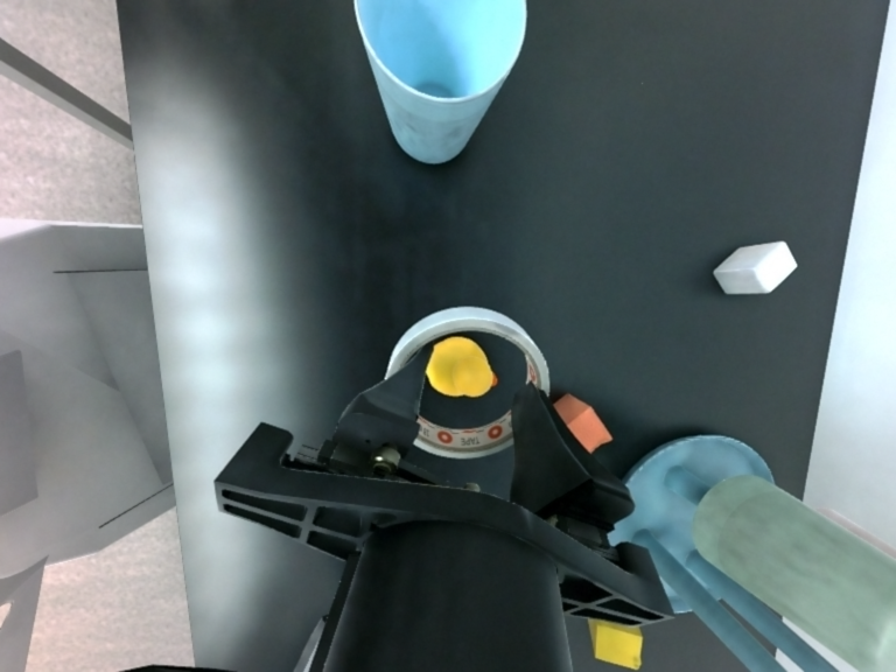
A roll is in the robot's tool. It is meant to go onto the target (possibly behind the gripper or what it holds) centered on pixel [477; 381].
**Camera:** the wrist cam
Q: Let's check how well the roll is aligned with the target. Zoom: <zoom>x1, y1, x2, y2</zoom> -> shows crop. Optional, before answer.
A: <zoom>370, 260, 580, 470</zoom>
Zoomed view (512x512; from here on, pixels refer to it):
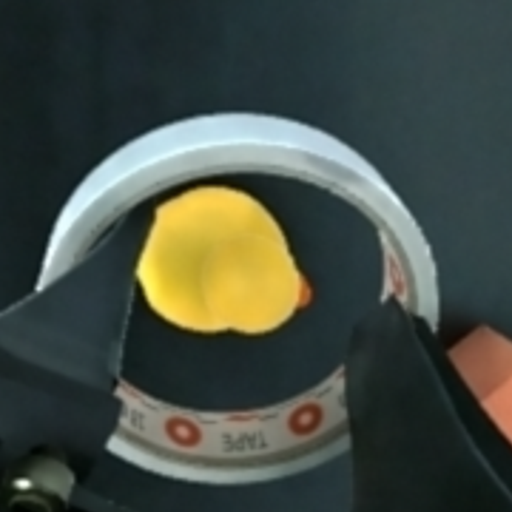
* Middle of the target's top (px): (261, 294)
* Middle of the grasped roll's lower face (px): (230, 289)
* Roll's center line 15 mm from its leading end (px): (237, 325)
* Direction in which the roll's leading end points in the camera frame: [-0.04, -0.40, 0.92]
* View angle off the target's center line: 21 degrees
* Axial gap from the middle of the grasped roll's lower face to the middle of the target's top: 17 mm
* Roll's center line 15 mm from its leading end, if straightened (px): (243, 307)
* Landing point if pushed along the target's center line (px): (218, 271)
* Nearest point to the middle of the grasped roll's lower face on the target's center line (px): (277, 314)
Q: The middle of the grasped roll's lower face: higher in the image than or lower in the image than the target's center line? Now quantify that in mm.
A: Higher, 7 mm
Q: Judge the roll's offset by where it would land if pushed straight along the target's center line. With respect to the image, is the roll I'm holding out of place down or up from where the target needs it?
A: up
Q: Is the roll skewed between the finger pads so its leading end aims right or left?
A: Left
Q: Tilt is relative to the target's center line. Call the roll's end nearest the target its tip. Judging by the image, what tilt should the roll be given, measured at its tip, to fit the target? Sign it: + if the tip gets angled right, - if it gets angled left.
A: -5°
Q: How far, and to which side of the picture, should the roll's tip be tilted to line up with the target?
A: 5° to the left
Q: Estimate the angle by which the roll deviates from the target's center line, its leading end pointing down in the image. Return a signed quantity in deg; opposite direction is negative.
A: -17
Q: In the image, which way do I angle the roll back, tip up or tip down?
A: Tip down
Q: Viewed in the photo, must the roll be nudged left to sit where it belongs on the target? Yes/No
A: No
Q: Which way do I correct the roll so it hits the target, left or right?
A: right
